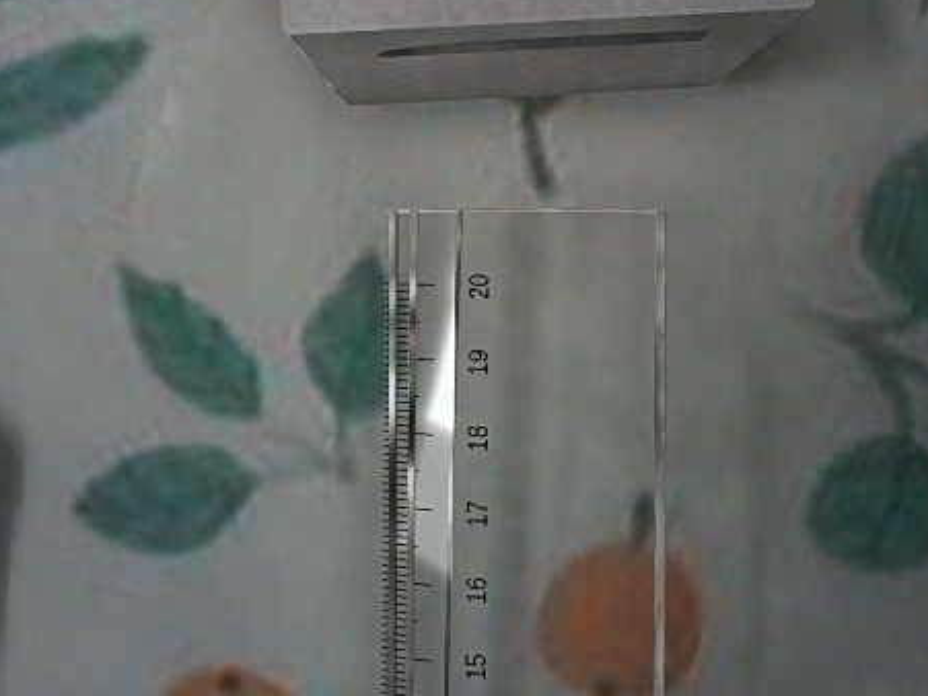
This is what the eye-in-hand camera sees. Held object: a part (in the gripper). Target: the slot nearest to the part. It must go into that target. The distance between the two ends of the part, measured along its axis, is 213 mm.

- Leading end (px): (523, 206)
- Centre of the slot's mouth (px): (543, 43)
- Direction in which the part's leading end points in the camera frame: [0.00, -1.00, 0.02]
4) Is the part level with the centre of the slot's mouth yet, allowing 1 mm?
No
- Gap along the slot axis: 0.020 m
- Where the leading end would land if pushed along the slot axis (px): (514, 59)
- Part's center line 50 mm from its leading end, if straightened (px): (546, 594)
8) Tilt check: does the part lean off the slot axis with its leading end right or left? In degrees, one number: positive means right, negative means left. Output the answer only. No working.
4
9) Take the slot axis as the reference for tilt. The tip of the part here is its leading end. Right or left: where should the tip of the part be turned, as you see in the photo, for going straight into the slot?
left
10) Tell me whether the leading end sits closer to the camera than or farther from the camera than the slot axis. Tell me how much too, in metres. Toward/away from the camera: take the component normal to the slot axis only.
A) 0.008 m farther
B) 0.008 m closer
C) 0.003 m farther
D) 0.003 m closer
A
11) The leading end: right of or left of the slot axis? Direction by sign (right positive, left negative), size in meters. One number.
-0.004
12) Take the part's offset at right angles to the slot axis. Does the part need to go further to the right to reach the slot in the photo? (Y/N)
Y
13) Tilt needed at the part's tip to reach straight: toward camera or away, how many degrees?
Away, 3°
